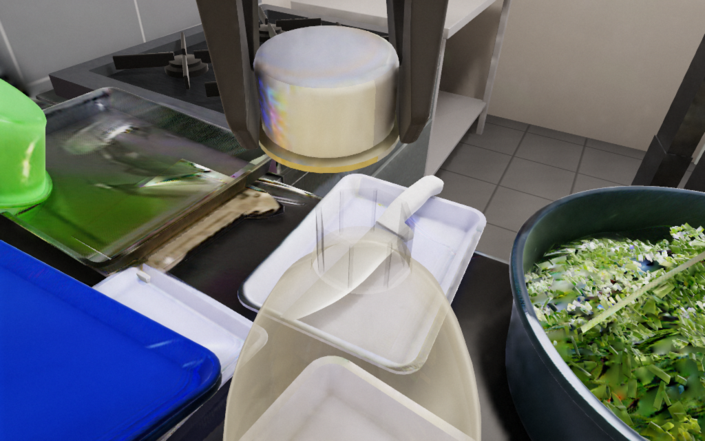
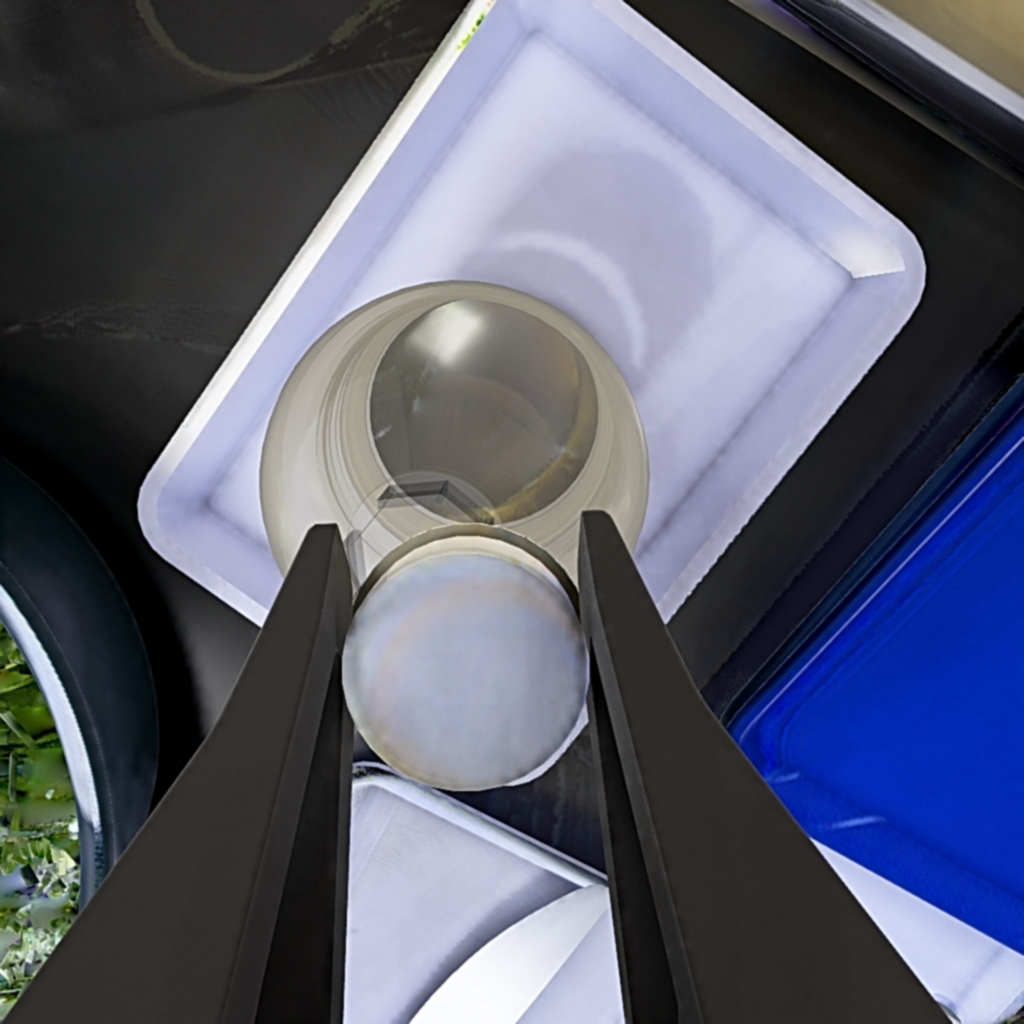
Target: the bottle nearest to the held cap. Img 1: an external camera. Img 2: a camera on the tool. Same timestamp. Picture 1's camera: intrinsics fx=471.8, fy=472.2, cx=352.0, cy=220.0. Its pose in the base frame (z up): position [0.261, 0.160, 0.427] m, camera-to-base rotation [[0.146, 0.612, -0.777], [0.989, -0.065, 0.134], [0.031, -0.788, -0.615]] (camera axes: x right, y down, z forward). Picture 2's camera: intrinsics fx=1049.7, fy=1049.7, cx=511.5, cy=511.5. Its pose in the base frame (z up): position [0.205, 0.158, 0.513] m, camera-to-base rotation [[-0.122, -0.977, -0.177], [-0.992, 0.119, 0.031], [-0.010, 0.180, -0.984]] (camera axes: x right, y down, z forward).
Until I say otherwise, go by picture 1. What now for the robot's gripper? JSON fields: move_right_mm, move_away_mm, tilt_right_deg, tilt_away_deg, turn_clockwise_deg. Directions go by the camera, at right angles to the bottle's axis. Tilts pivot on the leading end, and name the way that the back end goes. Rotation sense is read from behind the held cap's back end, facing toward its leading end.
{"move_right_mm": 9.1, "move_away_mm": -4.3, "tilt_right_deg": 1, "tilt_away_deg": 6, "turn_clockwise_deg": 0}
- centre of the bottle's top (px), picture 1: (364, 215)
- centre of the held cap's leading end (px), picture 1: (328, 128)
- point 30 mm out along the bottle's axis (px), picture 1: (371, 102)
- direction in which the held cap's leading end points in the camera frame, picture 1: [-0.01, 0.72, 0.70]
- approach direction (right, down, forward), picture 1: [-0.03, 0.79, 0.61]
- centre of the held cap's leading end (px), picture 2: (469, 643)
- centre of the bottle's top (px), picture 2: (417, 572)
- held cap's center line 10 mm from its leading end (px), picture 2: (467, 658)
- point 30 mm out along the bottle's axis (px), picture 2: (394, 629)
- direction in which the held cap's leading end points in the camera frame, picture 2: [-0.02, -0.07, 1.00]
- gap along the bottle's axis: 21 mm
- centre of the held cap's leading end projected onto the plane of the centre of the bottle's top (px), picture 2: (475, 601)
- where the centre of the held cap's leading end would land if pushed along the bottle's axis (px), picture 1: (328, 204)

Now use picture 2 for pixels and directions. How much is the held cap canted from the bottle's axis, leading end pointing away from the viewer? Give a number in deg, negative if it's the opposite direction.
+6
